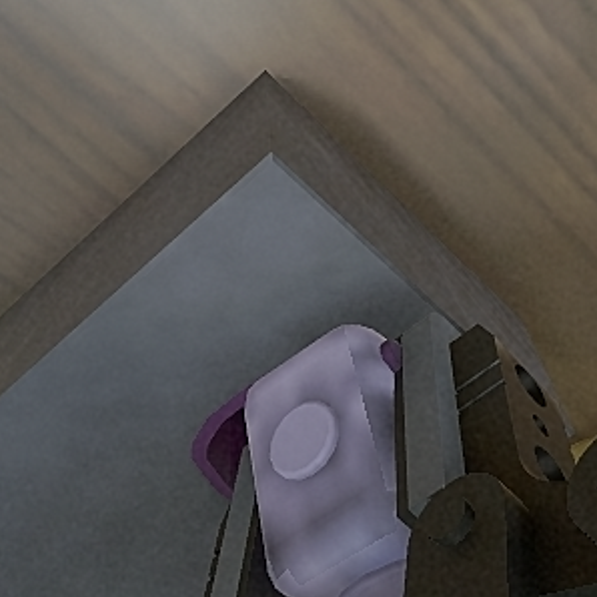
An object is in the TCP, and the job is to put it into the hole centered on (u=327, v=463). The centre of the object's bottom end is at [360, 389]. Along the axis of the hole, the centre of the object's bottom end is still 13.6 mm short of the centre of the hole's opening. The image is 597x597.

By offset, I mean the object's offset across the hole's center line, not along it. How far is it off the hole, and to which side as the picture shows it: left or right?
7 mm to the right

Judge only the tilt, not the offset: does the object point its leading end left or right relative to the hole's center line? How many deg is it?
Left, 3 degrees

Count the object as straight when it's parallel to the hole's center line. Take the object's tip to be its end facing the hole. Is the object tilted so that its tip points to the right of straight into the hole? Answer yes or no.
no

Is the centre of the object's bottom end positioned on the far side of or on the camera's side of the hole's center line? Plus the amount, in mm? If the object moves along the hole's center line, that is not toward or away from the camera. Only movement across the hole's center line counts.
Camera's side, 26 mm

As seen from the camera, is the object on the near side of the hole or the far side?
near

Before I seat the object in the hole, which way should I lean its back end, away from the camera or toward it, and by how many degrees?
Toward the camera, by 13 degrees.

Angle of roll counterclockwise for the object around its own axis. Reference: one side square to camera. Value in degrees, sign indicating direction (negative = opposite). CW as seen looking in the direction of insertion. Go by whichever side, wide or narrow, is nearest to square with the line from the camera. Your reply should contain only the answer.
31

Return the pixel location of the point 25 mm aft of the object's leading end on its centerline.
[397, 539]

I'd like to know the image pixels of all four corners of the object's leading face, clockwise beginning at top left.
[241, 384], [346, 307], [469, 393], [372, 457]

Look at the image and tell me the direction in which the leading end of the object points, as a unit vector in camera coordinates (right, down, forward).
[-0.21, -0.65, 0.73]

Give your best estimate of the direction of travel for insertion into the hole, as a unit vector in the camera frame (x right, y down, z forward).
[-0.14, -0.47, 0.87]

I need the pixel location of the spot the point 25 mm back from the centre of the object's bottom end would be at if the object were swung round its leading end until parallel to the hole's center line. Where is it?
[383, 513]

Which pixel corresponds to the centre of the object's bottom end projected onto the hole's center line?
[334, 522]

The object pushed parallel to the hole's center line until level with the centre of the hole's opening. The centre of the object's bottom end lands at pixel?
[351, 336]
